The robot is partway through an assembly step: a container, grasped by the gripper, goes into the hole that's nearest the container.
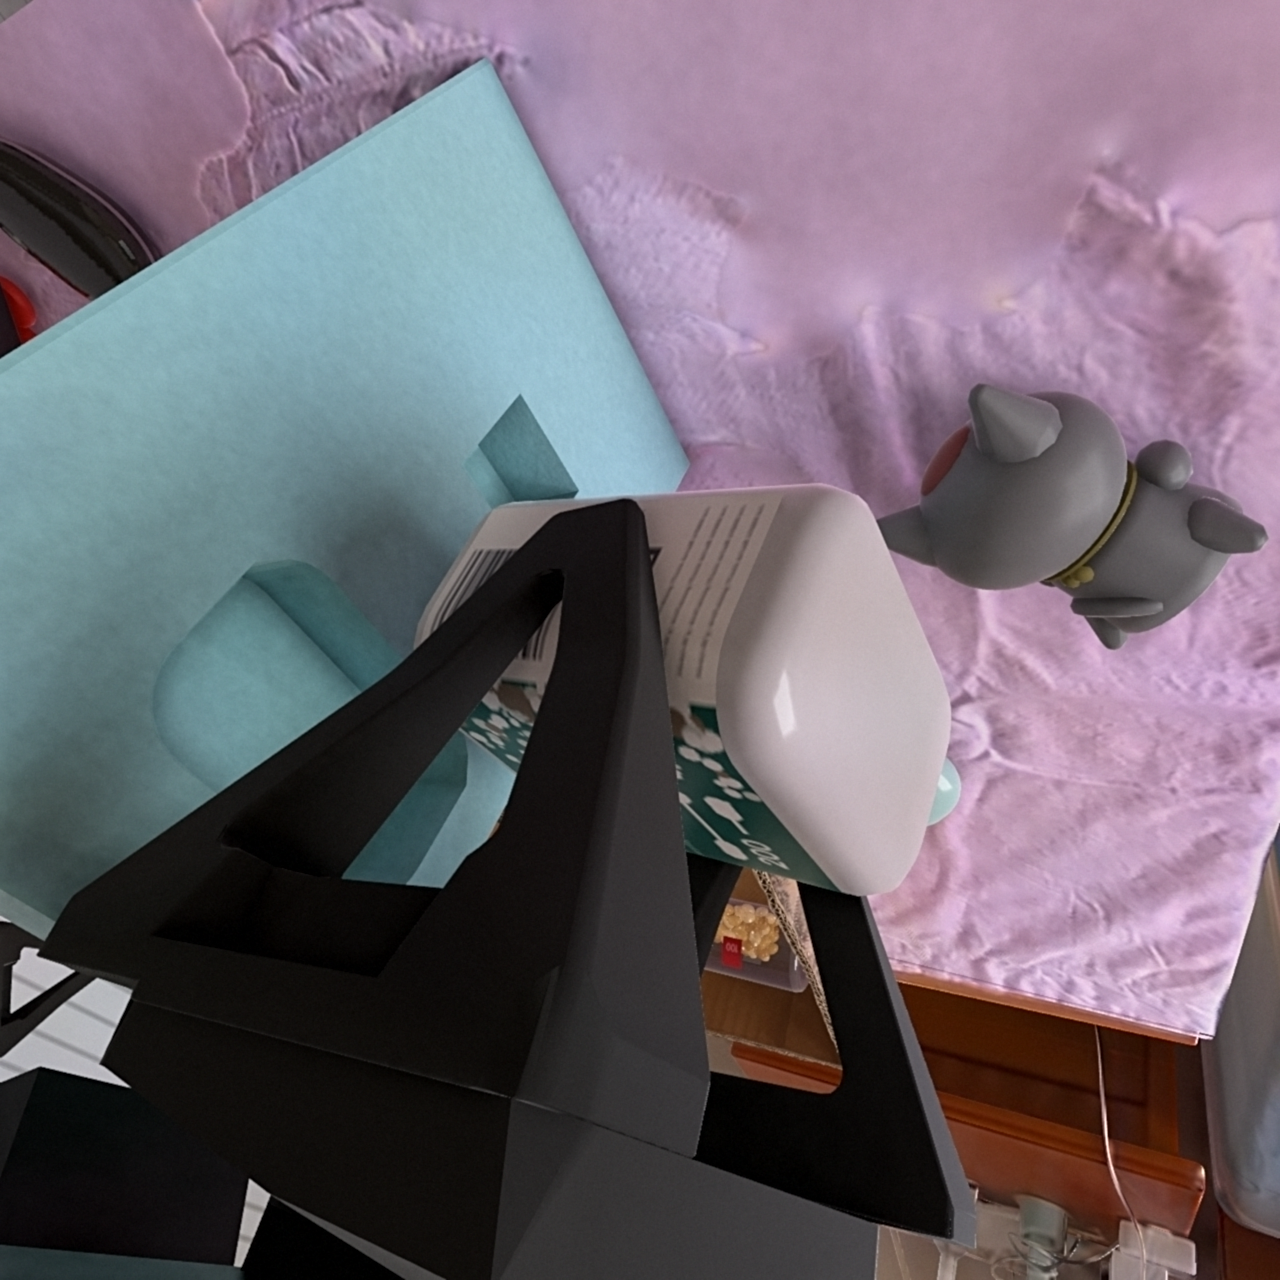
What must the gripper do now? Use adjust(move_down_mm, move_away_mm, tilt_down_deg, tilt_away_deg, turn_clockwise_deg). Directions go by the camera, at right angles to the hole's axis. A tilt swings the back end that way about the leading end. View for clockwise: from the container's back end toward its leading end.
adjust(10.5, -23.7, -7, 4, 9)

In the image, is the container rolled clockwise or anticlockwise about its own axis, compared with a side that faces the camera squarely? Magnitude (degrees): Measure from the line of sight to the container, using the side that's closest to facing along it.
29° clockwise
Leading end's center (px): [559, 672]
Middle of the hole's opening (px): [337, 735]
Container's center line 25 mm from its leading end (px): [668, 685]
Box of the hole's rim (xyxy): [152, 560, 466, 901]
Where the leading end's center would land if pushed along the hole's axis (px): [436, 679]
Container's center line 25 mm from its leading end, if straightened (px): [673, 666]
